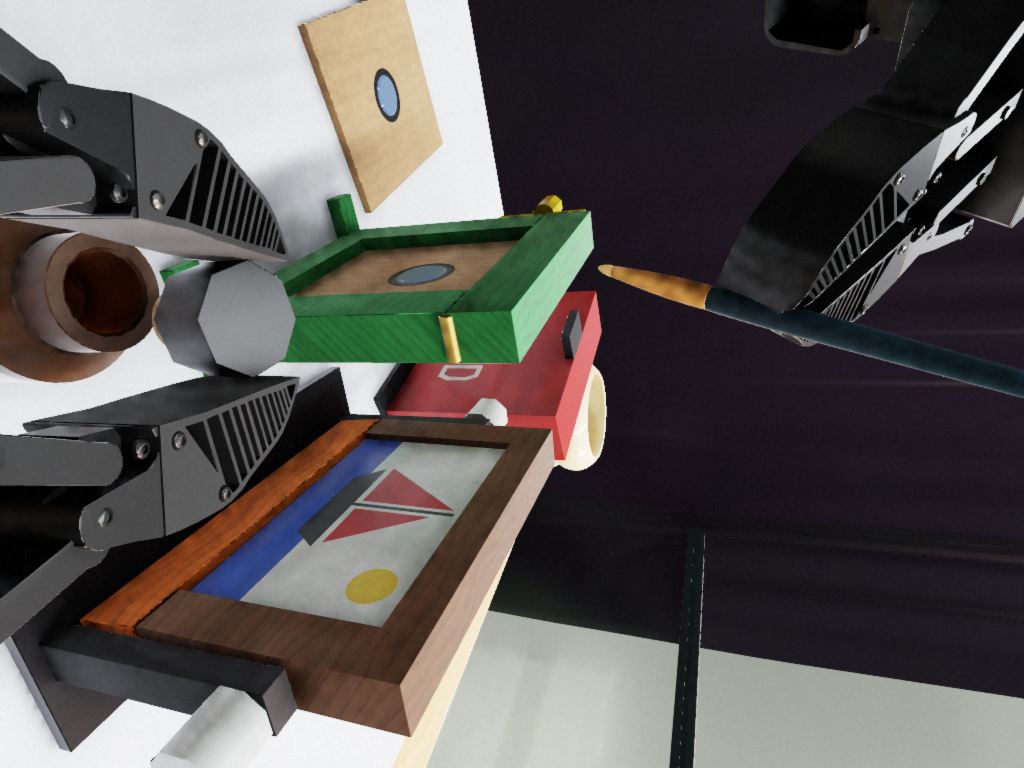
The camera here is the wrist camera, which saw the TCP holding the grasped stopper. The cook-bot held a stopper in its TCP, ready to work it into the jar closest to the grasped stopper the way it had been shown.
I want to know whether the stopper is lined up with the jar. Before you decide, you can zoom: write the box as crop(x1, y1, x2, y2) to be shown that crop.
crop(0, 160, 330, 490)
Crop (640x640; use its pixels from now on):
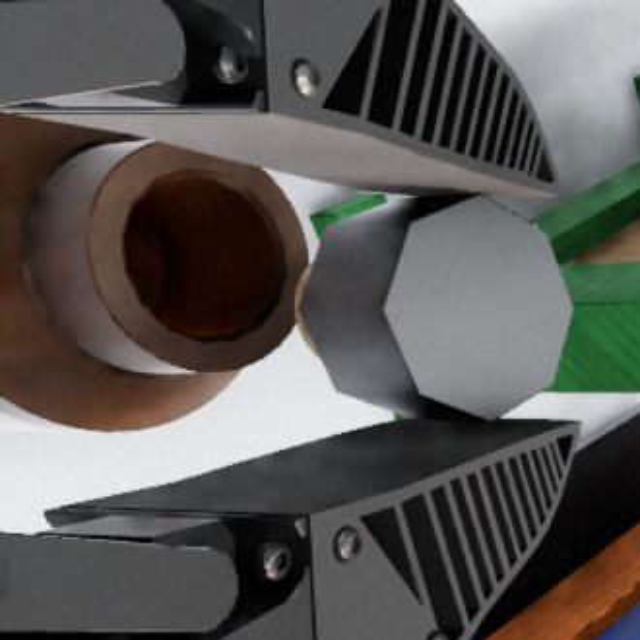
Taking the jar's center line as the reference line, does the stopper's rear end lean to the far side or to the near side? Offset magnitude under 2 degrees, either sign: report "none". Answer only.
Near side
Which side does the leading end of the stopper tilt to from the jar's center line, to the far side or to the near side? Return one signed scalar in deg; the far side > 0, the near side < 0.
+8
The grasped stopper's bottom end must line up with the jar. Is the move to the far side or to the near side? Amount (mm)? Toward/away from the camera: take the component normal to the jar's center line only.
Near side, 11.5 mm
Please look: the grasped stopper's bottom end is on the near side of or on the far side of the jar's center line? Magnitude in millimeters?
Far side, 11.5 mm
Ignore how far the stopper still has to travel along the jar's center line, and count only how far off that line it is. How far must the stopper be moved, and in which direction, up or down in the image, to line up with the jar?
8.7 mm up
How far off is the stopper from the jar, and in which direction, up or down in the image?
8.7 mm down
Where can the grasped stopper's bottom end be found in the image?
[355, 310]
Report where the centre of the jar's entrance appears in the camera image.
[209, 256]
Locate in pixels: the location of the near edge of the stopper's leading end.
[290, 313]
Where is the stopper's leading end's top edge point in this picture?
[347, 243]
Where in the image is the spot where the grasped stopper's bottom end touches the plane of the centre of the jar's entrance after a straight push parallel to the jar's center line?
[286, 311]
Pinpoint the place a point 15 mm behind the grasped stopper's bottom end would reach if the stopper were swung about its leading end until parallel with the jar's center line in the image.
[432, 307]
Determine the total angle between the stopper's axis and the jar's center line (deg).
8 degrees
